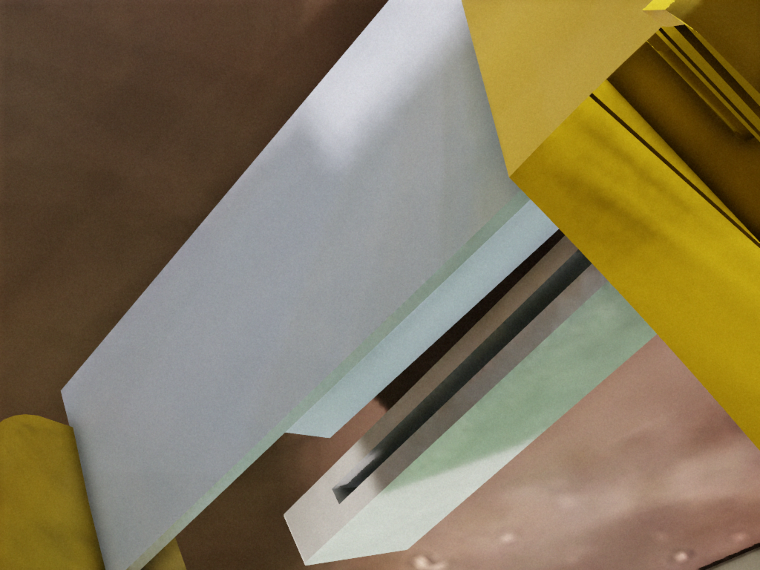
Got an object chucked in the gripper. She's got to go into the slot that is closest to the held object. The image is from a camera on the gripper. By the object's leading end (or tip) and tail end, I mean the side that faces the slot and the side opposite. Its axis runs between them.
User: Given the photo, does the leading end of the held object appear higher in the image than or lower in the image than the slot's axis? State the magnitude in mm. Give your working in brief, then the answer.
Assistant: Leading end at (480, 292), slot at (475, 362)
Gap along the axis ≈ 4.6 mm
Pushed straight in, it lands at (503, 296)
Its miss has a component of 68.1 px toward the top of the picture
Scale that way ≈ 8.53 px/mm
Offset = 68.1 / 8.53 = 8.0 mm
Answer: higher, 8.0 mm

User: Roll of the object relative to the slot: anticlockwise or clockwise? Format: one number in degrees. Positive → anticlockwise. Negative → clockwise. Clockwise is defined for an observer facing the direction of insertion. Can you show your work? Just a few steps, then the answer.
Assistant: Across its leading end, its midline runs from (327, 433) to (672, 116)
Matched to the slot, that would run from (329, 437) to (669, 112)
So it's rolled about 1° clockwise
Answer: -1

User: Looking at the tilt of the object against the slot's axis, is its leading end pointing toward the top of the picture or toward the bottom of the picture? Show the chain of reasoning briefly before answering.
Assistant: Leading end at (480, 292)
30 mm back along its center line: (284, 235)
If it were straight, that would be at (279, 258)
The difference has a component of 23.0 px toward the top of the picture
At about 11.24 px/mm, that's 23.0 / 11.24 = 2.0 mm
Its tail end leans asin(2.0 / 30) = 4° that way, so its leading end points toward the bottom of the picture
Answer: down

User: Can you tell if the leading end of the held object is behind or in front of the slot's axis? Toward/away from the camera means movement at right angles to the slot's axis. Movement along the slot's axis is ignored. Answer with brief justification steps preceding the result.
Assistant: Leading end at (480, 292), slot at (475, 362)
Gap along the axis ≈ 4.6 mm
Pushed straight in, it lands at (503, 296)
Its miss has a component of 20.2 px toward the viewer
Scale that way ≈ 6.95 px/mm
Offset = 20.2 / 6.95 = 2.9 mm
Answer: in front

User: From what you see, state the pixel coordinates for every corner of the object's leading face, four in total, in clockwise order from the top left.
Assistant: (325, 428), (668, 111), (676, 121), (329, 438)

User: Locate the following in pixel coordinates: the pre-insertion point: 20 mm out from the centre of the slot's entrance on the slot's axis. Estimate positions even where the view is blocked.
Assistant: (358, 352)

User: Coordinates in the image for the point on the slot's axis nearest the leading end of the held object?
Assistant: (451, 360)
